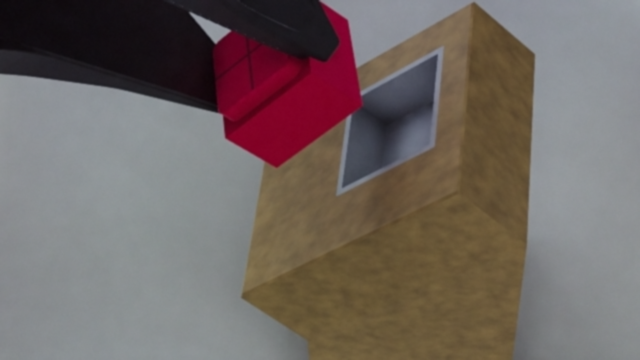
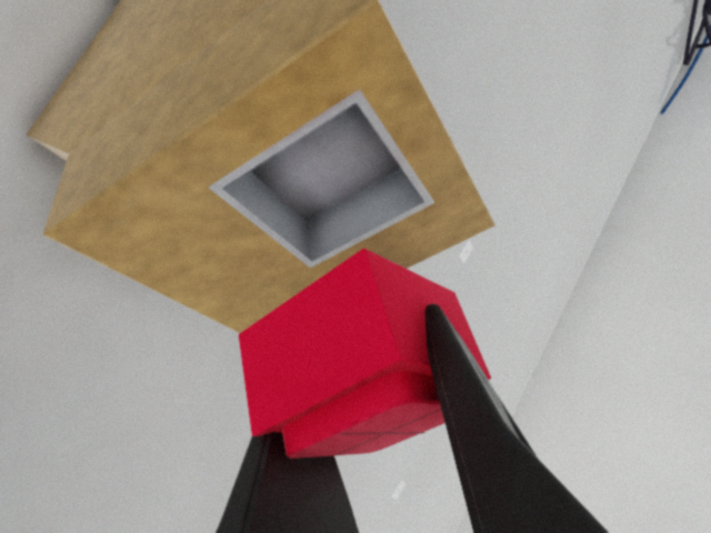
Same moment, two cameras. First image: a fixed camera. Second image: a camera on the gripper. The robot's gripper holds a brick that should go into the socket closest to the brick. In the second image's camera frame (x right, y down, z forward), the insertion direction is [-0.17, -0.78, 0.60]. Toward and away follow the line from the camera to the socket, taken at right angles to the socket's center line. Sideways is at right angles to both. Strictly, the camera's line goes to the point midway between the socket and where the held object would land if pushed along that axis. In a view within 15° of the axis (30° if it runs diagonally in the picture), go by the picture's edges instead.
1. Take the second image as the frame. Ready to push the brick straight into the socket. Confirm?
No. Tilt the brick's back end 4 deg to the left and 6 deg nearer to the camera, pivoting on its leading end. Roll it 10 deg clockwise, as seen from its back end. Move the brick 7.3 mm nearer to the camera. Then guide it straight in.
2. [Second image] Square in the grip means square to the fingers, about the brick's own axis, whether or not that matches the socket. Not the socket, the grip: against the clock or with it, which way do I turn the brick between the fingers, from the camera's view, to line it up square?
with
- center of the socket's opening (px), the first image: (389, 121)
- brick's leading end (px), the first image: (312, 93)
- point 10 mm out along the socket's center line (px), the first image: (365, 102)
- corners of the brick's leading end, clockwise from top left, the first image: (266, 82), (348, 19), (363, 106), (276, 168)
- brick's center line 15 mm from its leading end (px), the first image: (273, 69)
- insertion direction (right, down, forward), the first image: [0.70, 0.50, 0.51]
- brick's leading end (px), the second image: (351, 311)
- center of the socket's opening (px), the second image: (330, 195)
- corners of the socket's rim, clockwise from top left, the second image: (221, 188), (355, 102), (424, 201), (312, 261)
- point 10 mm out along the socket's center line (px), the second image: (336, 228)
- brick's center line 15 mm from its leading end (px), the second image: (372, 383)
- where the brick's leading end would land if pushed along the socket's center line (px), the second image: (333, 218)
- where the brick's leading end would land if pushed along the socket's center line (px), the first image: (378, 143)
